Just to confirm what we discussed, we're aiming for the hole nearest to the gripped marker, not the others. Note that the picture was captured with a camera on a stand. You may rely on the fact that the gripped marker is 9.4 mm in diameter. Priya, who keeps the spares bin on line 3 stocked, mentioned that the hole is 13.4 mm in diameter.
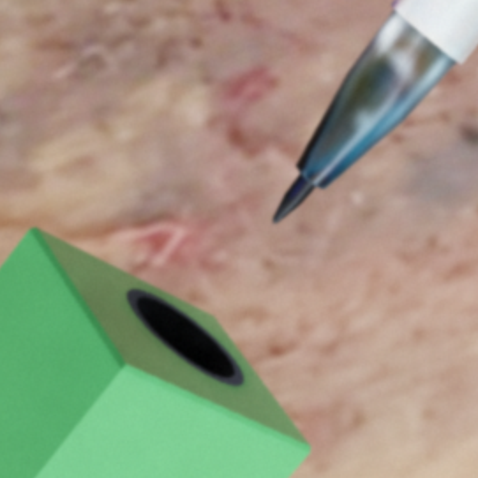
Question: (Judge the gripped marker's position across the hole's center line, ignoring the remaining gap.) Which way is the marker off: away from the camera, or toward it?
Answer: toward
